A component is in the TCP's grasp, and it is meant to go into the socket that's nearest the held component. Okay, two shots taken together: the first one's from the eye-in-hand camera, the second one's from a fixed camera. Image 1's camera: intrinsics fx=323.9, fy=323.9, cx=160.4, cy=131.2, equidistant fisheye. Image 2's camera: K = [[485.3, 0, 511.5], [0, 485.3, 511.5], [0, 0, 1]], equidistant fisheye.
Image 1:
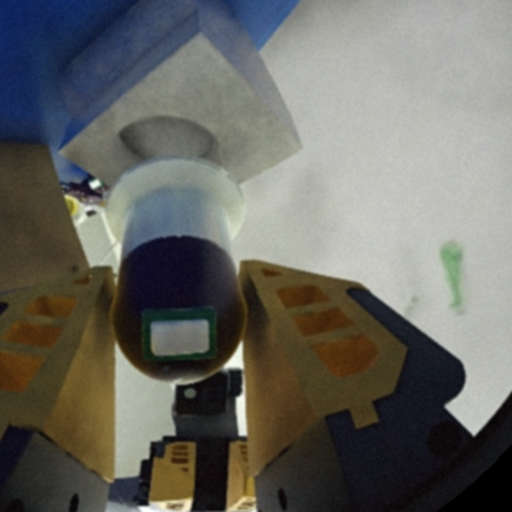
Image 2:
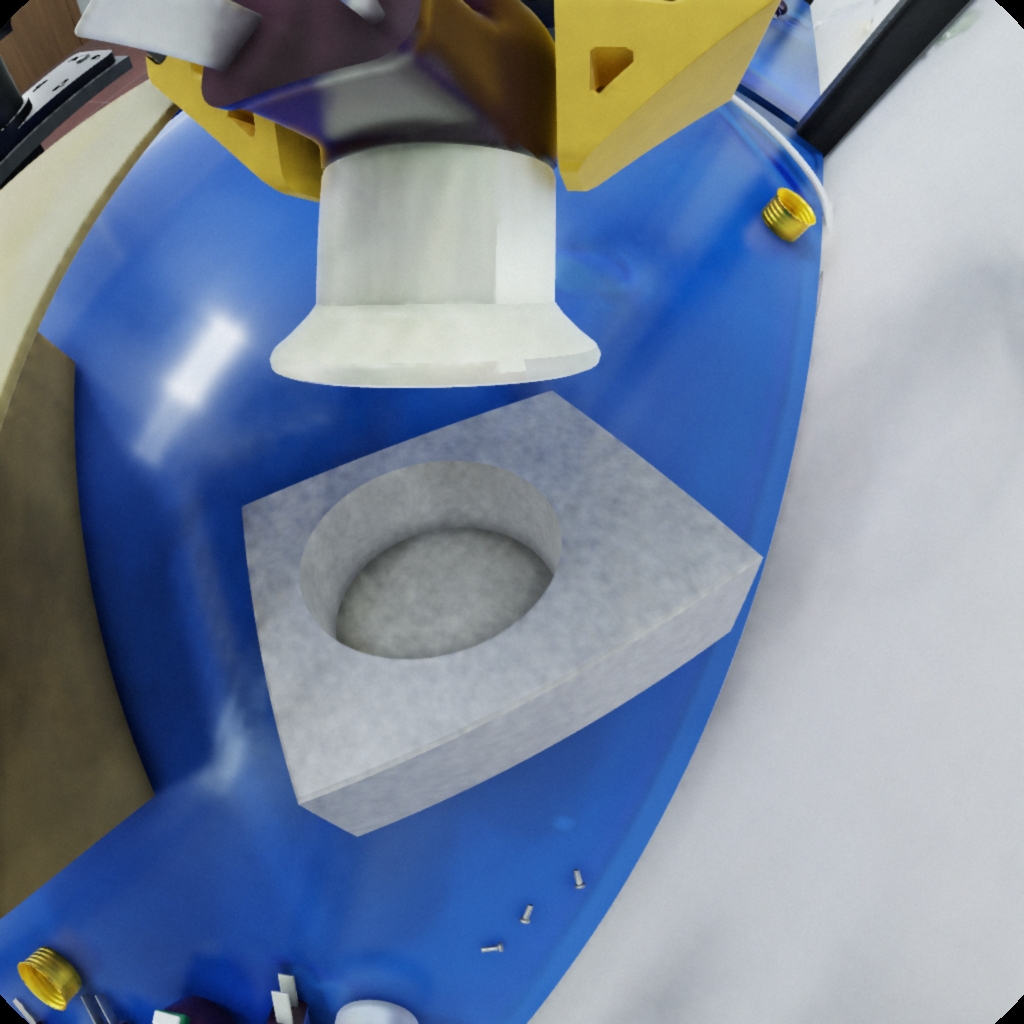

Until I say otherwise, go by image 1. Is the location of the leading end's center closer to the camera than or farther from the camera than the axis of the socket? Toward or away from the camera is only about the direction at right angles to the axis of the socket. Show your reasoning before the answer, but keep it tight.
Image 1: leading end at [175, 214], socket at [165, 159]
Image 2: leading end at [435, 353], socket at [425, 541]
Let g be the gap along the axis, d the offset away from image 1's camera, and s the offset to the right in image 1
s ≈ 4.8 mm
In image 1 it looks 18.8 mm out along the axis: 0.73 g + 0.69 d - 0.02 s = 18.8
In image 2 it looks 26.8 mm out along the axis: 0.72 g - 0.57 d - 0.4 s = 26.8
Solving: g = 33.5 mm, d = -8.1 mm
Final answer: closer
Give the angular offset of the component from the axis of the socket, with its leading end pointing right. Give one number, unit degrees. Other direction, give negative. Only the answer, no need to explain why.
-2
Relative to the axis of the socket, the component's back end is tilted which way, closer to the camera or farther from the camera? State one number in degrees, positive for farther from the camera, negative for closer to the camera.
-16
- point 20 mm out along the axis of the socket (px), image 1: [163, 196]
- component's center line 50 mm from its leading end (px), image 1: [179, 343]
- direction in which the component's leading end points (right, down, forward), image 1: [0.01, -0.43, 0.90]
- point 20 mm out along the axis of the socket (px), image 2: [401, 453]
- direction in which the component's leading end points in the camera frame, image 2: [-0.04, 0.88, 0.47]
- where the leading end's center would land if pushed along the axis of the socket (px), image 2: [464, 516]
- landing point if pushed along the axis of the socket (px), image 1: [177, 147]
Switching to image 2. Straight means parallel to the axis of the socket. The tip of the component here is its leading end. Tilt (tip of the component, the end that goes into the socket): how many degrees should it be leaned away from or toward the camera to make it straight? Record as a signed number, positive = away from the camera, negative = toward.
13°
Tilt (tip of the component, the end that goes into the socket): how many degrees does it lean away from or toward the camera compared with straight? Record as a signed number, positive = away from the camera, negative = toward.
-13°
